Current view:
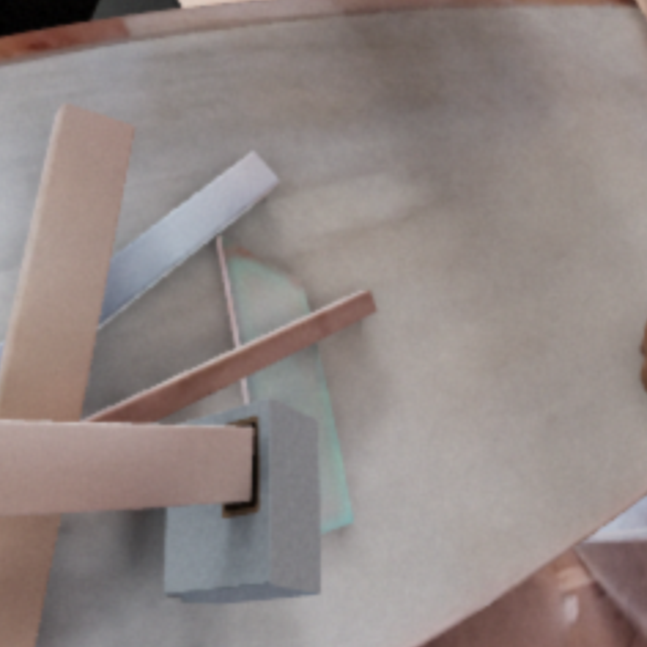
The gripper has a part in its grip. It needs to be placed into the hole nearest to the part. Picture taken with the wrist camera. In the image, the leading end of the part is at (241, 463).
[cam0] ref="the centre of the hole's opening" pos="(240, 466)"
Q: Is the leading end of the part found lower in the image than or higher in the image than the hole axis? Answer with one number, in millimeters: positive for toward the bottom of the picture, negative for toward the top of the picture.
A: -1.2
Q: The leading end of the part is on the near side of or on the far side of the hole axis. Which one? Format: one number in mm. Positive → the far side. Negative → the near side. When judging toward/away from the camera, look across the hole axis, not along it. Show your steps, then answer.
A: Leading end at (241, 463), hole at (240, 466)
Gap along the axis ≈ 3.5 mm
Pushed straight in, it lands at (247, 465)
Its miss has a component of 6.2 px to the near side
Scale that way ≈ 2.02 px/mm
Offset = 6.2 / 2.02 = 3.1 mm
Final answer: -3.1
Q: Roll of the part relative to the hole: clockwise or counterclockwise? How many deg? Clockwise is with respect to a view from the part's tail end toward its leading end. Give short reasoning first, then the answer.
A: Across its leading end, its midline runs from (240, 500) to (243, 426)
Matched to the hole, that would run from (247, 500) to (236, 427)
So it's rolled about 14° clockwise
Final answer: Clockwise, 14°
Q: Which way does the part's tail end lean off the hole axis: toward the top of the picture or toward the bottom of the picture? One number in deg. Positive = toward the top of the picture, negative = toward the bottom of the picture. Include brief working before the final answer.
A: Leading end at (241, 463)
50 mm back along its center line: (140, 465)
If it were straight, that would be at (146, 429)
The difference has a component of 36.1 px toward the bottom of the picture
At about 3.08 px/mm, that's 36.1 / 3.08 = 11.7 mm
Its tail end leans asin(11.7 / 50) = 14° that way, so its leading end points toward the top of the picture
Final answer: -14
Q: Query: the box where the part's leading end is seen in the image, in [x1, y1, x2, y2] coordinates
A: [230, 426, 253, 501]
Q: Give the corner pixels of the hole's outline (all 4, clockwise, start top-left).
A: (224, 430), (256, 421), (257, 506), (224, 512)
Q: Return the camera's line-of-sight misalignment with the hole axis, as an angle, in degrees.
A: 41°
